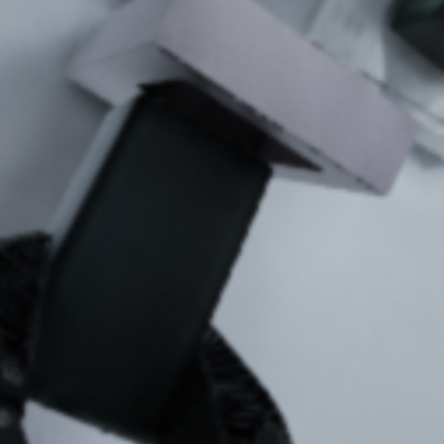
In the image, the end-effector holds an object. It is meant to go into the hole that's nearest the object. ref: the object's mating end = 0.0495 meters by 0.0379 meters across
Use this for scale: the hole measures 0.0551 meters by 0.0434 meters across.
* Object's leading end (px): x=189, y=133
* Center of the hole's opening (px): x=225, y=126
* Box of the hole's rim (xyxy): [134, 76, 328, 172]
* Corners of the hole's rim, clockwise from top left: x=134, y=85, x=181, y=76, x=328, y=172, x=257, y=162
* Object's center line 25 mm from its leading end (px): x=156, y=202
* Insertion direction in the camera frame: [0.48, -0.87, 0.14]
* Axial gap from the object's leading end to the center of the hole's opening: 7.1 mm
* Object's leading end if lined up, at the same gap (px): x=214, y=145
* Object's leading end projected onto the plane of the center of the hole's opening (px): x=199, y=115

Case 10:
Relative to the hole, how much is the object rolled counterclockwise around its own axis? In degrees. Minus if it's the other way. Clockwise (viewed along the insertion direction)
6

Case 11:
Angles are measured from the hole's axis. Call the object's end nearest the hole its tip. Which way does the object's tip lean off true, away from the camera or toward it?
Away

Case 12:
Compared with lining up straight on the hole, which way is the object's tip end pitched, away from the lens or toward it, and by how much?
Away from the lens, 6°

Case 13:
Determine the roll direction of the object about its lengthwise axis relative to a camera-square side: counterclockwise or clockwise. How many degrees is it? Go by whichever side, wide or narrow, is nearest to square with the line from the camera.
15° clockwise

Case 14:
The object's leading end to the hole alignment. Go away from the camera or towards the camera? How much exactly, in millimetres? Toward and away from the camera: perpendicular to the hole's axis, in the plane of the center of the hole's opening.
Can't tell exactly from this view: somewhere between 6.0 mm towards and 16.0 mm away. A closer look or another angle would help.

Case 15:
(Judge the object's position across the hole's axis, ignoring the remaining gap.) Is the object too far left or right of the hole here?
left

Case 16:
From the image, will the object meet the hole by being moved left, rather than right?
No
